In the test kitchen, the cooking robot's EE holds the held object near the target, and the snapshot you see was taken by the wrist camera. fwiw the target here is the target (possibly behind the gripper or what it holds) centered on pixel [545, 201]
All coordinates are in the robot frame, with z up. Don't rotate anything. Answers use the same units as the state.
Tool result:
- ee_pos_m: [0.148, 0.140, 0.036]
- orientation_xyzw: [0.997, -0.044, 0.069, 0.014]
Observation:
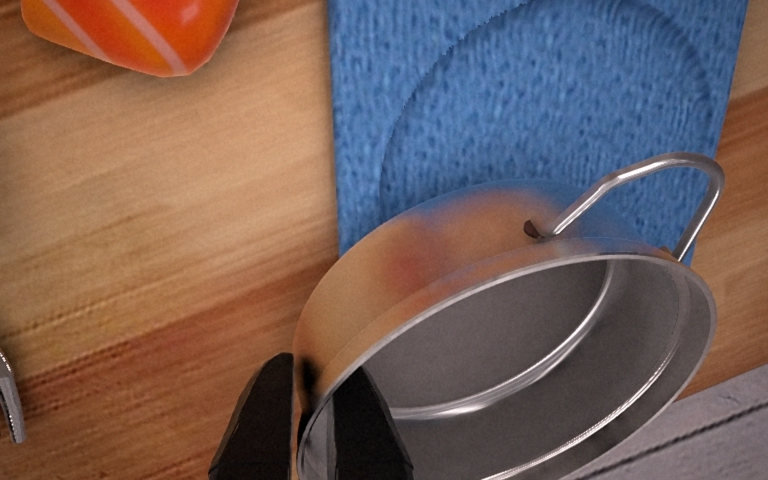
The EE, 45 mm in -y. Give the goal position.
[0.148, 0.095, 0.036]
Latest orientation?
[0.997, -0.044, 0.069, 0.014]
